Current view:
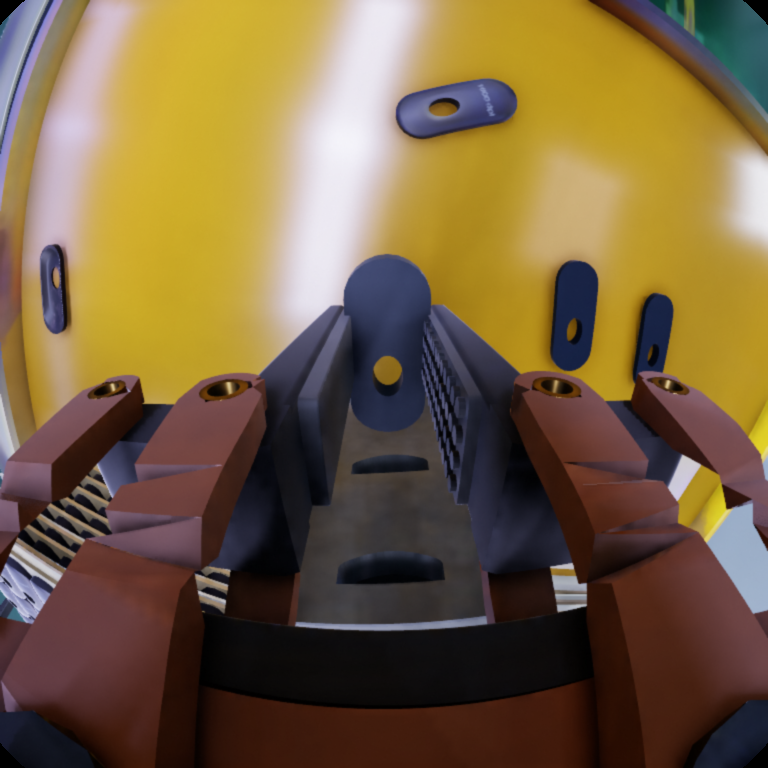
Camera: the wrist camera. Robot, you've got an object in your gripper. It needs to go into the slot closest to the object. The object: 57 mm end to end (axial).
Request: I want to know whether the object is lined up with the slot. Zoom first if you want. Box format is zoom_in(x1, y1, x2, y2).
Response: zoom_in(200, 130, 570, 500)
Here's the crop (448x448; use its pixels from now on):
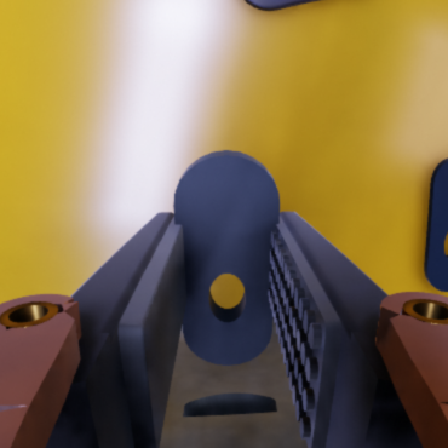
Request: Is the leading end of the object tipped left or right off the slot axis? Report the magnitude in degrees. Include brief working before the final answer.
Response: Leading end at (227, 358)
50 mm back along its center line: (227, 182)
If it were straight, that would be at (213, 175)
The difference has a component of 12.7 px right
At about 4.36 px/mm, that's 12.7 / 4.36 = 2.9 mm
Its rear end leans asin(2.9 / 50) = 3° that way, so its leading end points left
Final answer: Left, 3 degrees
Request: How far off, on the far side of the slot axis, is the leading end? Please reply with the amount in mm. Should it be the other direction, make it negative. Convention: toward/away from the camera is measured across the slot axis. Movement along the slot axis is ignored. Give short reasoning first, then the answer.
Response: Leading end at (227, 358), slot at (229, 403)
Gap along the axis ≈ 16.8 mm
Pushed straight in, it lands at (231, 407)
Its miss has a component of 3.5 px closer to the camera
Scale that way ≈ 1.96 px/mm
Offset = 3.5 / 1.96 = 1.8 mm
Final answer: -1.8
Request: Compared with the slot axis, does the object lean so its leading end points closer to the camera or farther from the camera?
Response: Farther
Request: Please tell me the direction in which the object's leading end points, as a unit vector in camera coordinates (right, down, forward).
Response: [0.01, 0.83, 0.55]
